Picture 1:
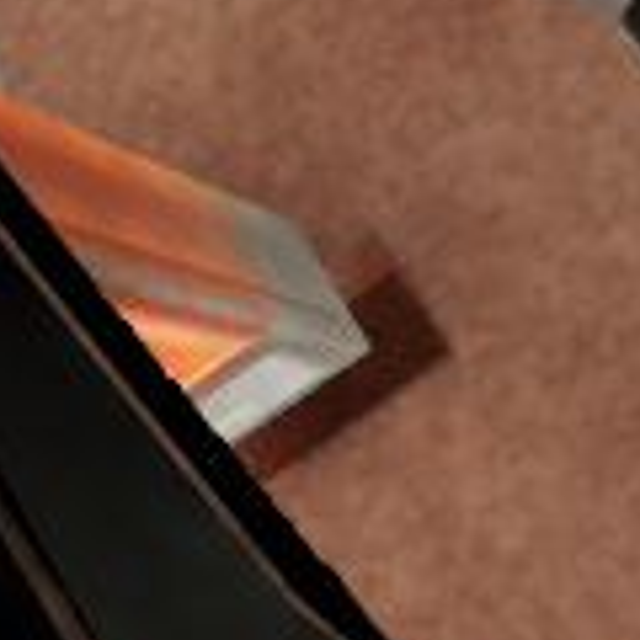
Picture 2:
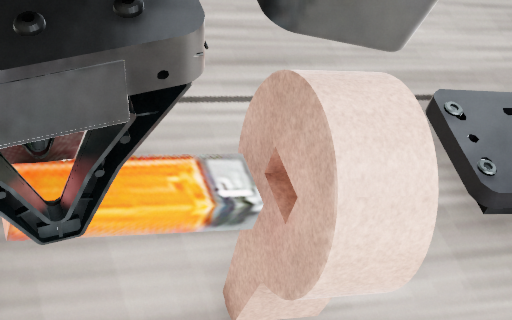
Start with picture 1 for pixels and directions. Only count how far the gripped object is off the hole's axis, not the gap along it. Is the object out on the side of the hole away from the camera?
Yes

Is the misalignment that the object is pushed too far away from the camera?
Yes

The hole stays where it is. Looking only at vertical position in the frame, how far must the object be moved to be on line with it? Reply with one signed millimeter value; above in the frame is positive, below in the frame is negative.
+1.6 mm

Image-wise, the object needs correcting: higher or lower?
Higher

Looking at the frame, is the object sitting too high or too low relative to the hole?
Too low
